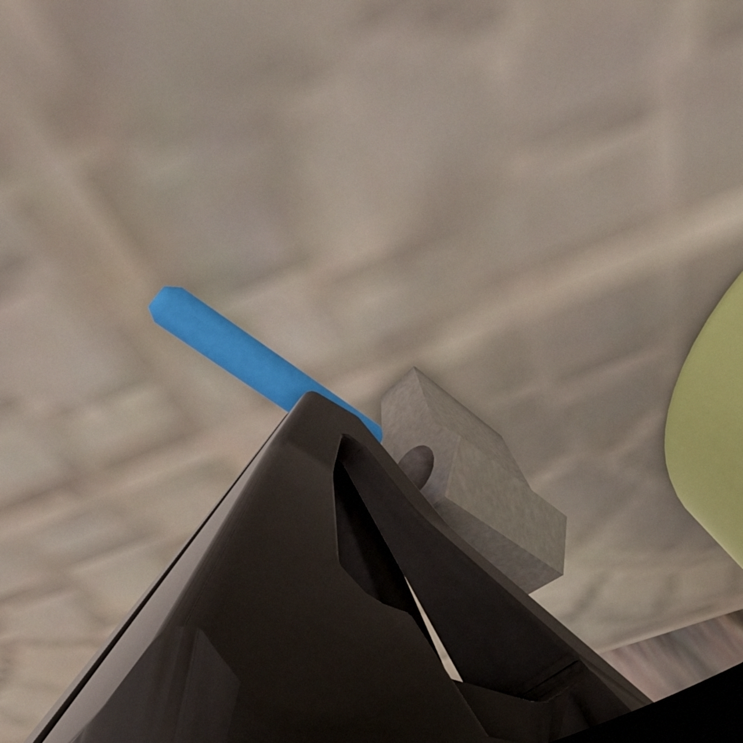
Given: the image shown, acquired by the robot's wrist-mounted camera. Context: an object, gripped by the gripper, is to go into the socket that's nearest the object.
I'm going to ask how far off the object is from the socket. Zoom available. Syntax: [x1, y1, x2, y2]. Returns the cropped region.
[190, 330, 480, 620]
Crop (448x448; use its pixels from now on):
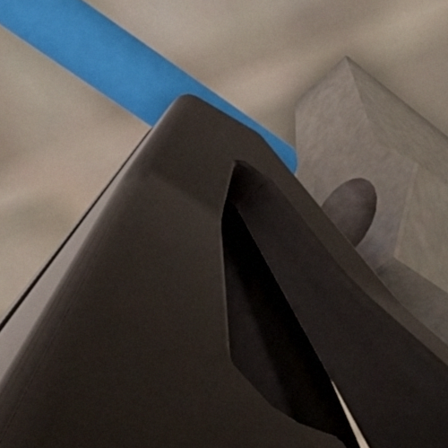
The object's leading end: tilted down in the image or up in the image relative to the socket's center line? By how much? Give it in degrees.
down, 0.7°
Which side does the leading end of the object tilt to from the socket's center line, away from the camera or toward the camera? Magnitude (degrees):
toward, 0.2°
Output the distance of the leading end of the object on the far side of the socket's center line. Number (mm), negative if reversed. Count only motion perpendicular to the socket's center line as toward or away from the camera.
8.4
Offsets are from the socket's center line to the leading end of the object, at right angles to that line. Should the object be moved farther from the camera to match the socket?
No
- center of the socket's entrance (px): (343,218)
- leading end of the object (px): (279,175)
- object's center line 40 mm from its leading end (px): (60,25)
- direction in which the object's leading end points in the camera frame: [0.73, 0.56, 0.39]
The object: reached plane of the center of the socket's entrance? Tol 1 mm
no
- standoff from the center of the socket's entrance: 8.4 mm
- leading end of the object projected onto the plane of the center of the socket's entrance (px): (317,201)
